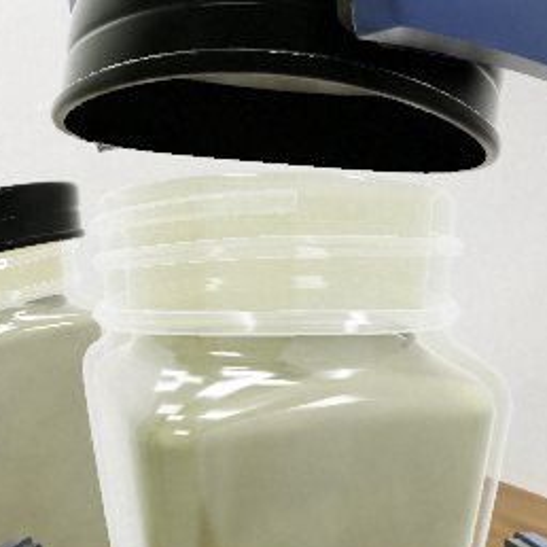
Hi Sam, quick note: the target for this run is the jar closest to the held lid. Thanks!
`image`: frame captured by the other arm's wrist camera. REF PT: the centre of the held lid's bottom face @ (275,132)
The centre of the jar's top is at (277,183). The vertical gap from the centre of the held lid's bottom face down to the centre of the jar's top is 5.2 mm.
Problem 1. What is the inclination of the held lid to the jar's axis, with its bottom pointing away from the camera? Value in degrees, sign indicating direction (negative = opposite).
-4
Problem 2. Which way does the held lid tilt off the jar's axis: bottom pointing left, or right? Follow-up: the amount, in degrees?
Left, 6°
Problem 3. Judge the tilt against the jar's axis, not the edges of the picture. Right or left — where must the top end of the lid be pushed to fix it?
It must be pushed to the left.
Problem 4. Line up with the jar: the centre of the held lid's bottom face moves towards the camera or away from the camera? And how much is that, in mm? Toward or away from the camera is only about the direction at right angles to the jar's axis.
Hard to tell from this view: probably between 5.0 mm towards and 10.0 mm away. A closer look or another angle would help.
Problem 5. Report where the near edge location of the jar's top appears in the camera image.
(277,168)
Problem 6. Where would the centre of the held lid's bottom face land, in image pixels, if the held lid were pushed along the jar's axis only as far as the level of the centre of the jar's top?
(275,181)
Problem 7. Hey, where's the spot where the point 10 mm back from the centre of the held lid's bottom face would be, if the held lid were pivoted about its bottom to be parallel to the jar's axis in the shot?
(276,44)
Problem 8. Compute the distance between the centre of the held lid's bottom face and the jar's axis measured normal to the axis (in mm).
3.8 mm
